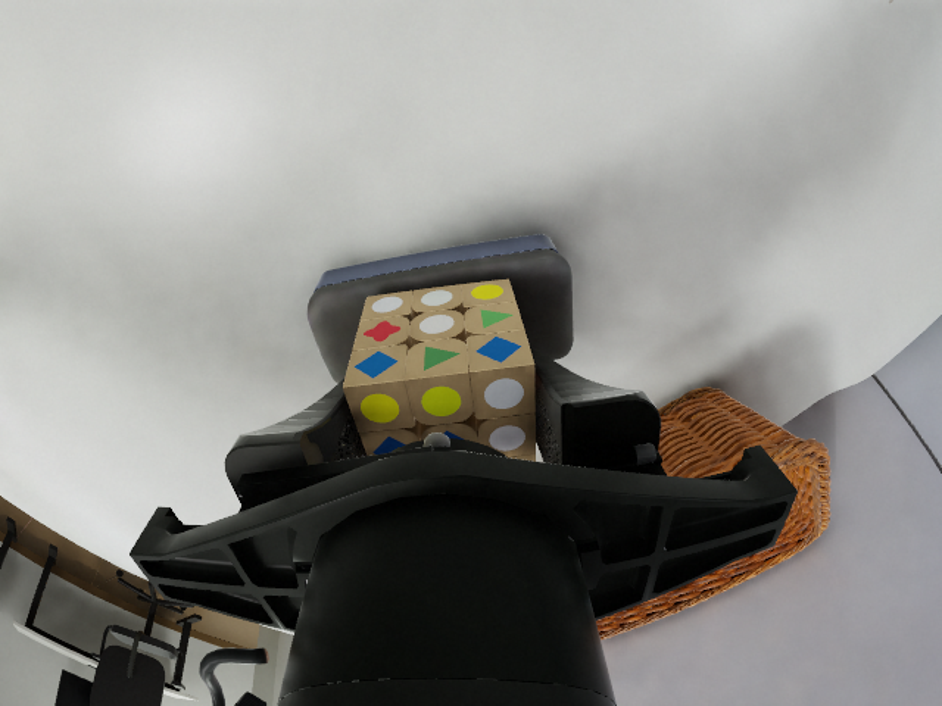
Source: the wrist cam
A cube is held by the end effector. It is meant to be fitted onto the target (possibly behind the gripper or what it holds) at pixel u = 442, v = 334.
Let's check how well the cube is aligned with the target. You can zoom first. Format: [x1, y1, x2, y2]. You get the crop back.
[220, 140, 680, 600]
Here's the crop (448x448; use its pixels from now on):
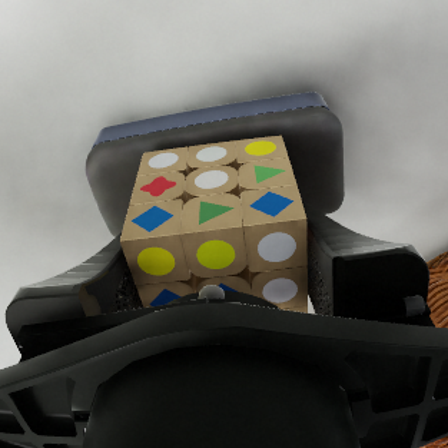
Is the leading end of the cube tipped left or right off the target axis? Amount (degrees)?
Right, 1°
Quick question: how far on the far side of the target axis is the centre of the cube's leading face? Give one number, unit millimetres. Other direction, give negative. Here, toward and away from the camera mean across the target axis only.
2
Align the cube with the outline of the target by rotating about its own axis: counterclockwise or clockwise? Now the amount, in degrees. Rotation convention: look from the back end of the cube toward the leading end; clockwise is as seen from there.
Counterclockwise, 3°
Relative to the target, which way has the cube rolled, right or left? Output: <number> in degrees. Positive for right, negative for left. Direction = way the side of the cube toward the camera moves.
3
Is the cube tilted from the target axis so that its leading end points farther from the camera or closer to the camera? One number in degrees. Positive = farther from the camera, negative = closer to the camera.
5
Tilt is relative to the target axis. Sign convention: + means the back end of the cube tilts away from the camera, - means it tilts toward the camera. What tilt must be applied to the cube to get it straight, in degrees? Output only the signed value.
+5
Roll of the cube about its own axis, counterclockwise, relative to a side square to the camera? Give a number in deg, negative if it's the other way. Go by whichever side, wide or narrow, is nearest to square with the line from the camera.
7
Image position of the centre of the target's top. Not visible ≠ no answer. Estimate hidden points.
(217, 189)
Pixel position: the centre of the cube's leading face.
(220, 201)
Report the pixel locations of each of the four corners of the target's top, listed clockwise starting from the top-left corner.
(79, 164), (340, 118), (342, 213), (117, 248)
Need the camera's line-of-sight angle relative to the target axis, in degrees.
37°
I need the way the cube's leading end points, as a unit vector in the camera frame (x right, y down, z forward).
[-0.05, -0.57, 0.82]
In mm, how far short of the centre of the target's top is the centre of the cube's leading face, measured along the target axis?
6 mm
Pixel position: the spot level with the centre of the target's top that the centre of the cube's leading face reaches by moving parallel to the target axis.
(220, 193)
